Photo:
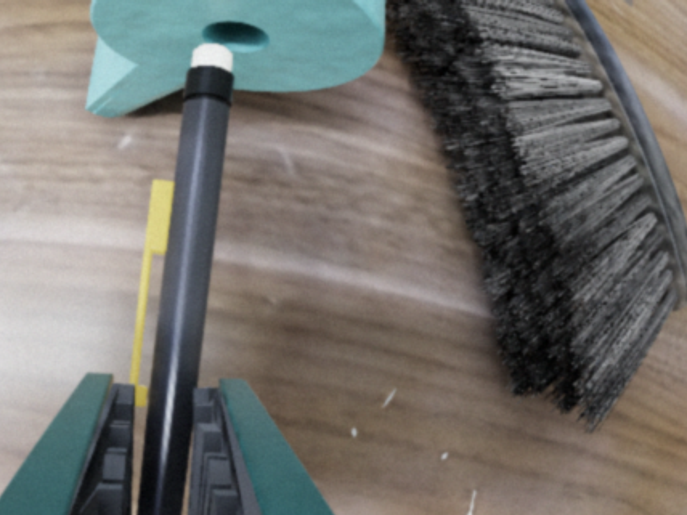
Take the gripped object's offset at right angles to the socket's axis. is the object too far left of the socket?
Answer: yes
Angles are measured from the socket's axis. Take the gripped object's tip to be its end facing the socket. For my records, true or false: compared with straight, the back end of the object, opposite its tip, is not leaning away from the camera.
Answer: True
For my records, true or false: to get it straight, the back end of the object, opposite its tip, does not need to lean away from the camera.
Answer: False
